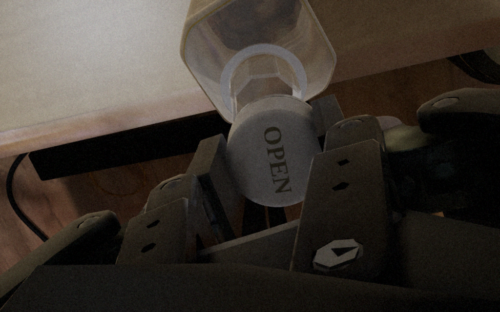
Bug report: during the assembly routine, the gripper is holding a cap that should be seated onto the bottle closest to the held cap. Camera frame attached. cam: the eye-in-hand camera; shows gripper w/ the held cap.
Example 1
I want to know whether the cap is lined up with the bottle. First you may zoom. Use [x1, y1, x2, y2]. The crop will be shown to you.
[180, 30, 400, 250]
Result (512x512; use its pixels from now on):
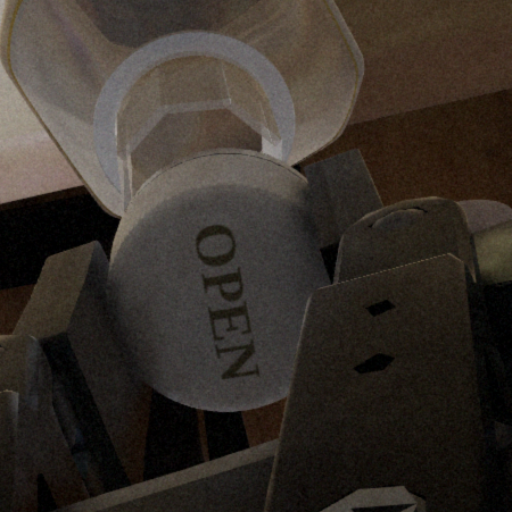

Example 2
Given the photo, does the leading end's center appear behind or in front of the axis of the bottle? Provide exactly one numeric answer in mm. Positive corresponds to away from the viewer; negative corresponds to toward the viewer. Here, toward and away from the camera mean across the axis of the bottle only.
5.4

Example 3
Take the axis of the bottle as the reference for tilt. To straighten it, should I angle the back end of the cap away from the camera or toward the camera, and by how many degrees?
Away from the camera, 12 degrees

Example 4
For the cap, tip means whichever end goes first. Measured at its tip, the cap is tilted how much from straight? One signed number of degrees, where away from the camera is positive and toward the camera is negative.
+12°

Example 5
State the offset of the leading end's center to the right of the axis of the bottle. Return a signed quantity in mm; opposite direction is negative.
1.7

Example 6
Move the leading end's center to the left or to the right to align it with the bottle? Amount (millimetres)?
left, 1.7 mm

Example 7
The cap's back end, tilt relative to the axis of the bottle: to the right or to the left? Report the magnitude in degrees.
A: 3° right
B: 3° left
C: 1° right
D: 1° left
B

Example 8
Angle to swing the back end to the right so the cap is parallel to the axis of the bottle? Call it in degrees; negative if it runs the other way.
3

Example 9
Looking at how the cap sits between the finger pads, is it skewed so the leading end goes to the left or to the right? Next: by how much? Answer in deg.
0°

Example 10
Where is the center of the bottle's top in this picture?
[201, 179]

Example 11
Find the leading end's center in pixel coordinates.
[225, 258]

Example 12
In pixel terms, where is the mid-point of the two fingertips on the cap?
[226, 270]

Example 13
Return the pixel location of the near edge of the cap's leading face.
[209, 147]

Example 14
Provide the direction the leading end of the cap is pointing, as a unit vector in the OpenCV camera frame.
[0.05, -0.30, 0.95]

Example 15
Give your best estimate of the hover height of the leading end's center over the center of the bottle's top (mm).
15.5 mm

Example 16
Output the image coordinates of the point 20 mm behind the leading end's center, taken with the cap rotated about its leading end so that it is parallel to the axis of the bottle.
[238, 333]

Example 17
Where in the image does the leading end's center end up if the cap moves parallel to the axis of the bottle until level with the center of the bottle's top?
[217, 210]

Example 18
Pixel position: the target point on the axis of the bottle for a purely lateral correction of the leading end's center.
[207, 225]

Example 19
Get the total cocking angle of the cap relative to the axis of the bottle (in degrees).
12°
